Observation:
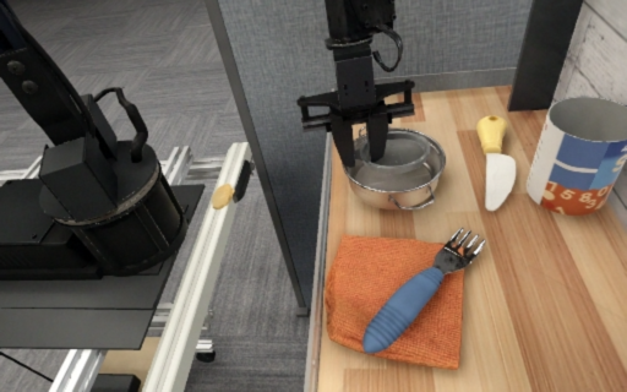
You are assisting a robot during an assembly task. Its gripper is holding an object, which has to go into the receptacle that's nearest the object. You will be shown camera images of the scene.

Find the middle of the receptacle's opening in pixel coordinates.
(392, 157)
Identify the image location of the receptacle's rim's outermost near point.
(392, 191)
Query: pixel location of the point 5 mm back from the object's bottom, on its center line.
(394, 151)
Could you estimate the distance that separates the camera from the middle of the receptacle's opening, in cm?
39.9 cm
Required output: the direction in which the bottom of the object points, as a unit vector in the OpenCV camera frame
[0.17, 0.78, 0.60]
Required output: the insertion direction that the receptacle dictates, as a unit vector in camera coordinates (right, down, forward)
[0.14, 0.71, 0.69]
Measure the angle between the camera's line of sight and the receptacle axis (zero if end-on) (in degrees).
51°
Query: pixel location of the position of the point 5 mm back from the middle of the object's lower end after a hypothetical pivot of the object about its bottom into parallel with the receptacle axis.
(394, 151)
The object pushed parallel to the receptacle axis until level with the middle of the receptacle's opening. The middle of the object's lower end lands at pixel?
(394, 160)
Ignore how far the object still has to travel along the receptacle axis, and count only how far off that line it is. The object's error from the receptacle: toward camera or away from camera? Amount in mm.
Toward camera, 5 mm.
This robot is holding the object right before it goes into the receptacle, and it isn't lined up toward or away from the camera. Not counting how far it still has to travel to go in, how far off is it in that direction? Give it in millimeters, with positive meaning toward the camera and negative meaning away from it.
+5 mm
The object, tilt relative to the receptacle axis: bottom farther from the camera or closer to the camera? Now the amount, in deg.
Closer, 6°
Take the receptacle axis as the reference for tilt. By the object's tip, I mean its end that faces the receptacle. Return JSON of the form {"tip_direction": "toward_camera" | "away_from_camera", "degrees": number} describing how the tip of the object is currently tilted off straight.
{"tip_direction": "toward_camera", "degrees": 6}
